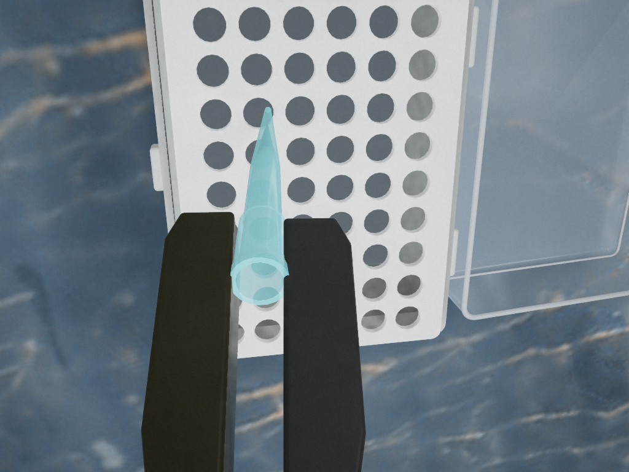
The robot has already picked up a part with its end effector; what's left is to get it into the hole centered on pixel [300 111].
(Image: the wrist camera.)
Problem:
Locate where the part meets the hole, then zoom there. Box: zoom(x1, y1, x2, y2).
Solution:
zoom(200, 0, 370, 170)
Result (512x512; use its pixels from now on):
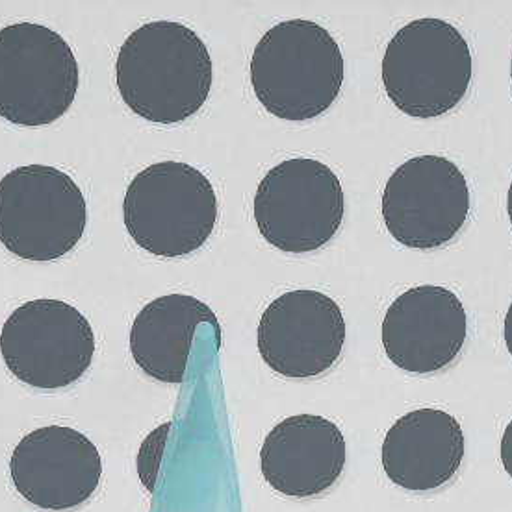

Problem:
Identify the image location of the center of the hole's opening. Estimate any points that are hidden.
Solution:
[303, 336]

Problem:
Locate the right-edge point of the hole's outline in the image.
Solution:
[349, 335]

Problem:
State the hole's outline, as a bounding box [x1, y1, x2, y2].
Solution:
[257, 289, 348, 382]

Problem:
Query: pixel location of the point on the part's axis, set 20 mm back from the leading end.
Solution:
[199, 433]

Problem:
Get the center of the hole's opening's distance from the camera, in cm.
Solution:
15.5 cm

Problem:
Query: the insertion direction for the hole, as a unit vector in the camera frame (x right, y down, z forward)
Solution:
[-0.17, -0.38, 0.91]

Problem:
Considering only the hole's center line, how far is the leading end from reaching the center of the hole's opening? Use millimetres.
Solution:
Can't tell exactly from nearly end-on: roughly 0 to 5 mm. A side view would help.

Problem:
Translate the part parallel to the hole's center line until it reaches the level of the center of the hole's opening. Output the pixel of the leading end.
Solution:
[204, 329]

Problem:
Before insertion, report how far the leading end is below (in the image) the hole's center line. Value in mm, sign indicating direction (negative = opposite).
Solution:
-0.8

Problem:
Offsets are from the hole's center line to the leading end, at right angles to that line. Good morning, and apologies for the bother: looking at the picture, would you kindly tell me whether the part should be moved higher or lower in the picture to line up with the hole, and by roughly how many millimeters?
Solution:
Lower, by 0.8 mm

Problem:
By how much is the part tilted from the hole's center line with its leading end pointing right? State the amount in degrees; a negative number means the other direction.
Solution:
7

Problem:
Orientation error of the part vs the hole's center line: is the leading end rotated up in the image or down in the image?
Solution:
up

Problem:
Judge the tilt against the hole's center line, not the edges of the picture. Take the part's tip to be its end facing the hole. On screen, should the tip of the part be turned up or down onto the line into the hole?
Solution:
down

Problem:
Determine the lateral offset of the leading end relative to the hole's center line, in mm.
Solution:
8.3 mm
